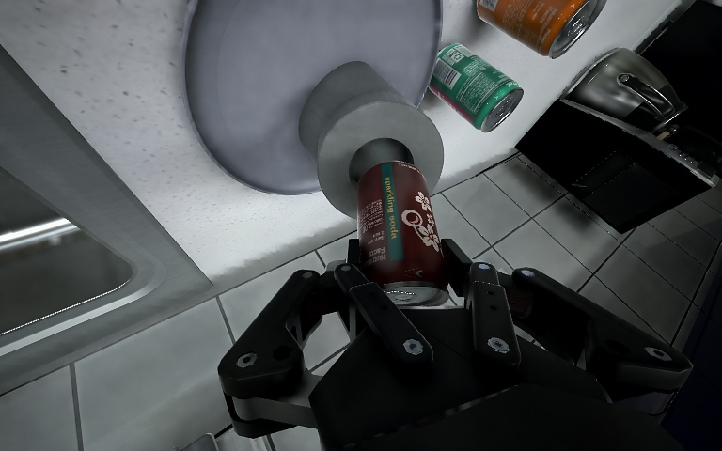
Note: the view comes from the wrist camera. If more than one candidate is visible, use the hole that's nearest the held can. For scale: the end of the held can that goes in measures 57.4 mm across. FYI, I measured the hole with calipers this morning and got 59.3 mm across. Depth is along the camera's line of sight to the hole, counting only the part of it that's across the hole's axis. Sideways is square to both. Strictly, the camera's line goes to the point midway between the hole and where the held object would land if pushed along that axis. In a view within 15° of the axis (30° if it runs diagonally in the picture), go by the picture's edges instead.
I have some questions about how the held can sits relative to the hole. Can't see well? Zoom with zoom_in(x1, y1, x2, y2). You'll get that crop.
zoom_in(220, 80, 510, 370)
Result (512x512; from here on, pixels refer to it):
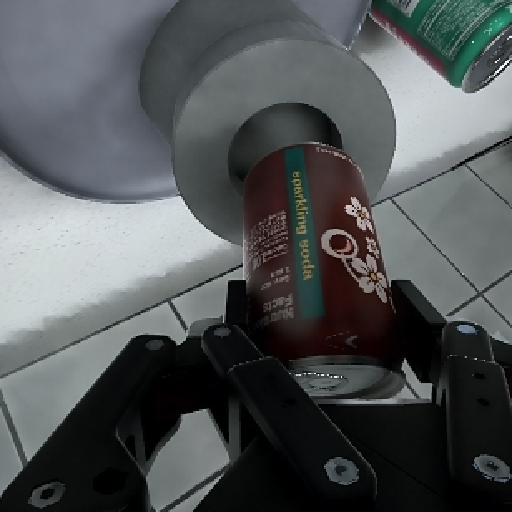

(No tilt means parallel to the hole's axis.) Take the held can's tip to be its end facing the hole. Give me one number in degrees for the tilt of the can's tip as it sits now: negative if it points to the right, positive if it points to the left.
-12°

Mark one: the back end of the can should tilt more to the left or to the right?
right

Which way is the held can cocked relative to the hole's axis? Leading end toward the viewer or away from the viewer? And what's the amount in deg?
13 degrees toward

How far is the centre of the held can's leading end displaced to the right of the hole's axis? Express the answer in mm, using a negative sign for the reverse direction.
3.6

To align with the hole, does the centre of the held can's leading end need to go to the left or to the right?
left

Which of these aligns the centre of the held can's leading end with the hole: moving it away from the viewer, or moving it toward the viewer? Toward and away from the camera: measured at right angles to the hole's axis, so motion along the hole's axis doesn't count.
toward

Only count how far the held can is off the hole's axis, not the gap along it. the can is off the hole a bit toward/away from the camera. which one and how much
away, 5.1 mm
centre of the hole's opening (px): [285, 161]
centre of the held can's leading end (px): [301, 178]
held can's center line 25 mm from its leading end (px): [305, 217]
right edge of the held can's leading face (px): [349, 164]
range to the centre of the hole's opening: 22.6 cm
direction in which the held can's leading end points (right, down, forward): [-0.01, -0.82, 0.58]
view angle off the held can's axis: 45 degrees
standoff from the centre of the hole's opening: 13.5 mm
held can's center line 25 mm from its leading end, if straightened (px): [312, 204]
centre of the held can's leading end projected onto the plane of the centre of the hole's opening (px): [295, 166]
